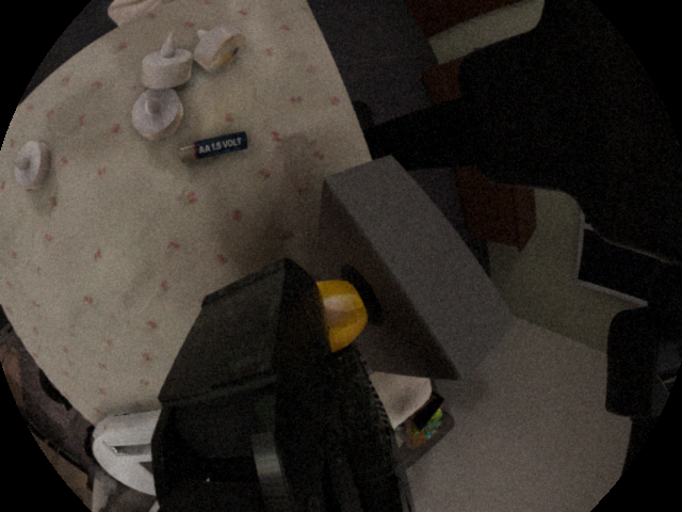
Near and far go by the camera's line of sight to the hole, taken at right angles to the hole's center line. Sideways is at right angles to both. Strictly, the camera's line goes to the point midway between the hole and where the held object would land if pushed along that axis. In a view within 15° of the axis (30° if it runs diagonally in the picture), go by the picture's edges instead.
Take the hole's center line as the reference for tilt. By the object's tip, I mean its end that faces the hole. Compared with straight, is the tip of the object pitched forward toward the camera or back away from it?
The tip is pitched forward toward the camera.
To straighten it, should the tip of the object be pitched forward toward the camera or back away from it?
The tip should be pitched back away from the camera.
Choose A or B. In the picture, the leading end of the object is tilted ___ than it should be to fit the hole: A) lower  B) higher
A
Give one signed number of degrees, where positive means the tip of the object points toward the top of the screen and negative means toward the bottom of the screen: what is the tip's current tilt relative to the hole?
-6
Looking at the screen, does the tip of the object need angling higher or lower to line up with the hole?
Higher
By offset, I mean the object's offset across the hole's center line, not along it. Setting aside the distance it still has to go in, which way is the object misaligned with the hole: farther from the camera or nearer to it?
Nearer
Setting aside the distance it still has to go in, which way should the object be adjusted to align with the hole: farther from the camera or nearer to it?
Farther
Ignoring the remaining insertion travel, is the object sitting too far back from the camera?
No.
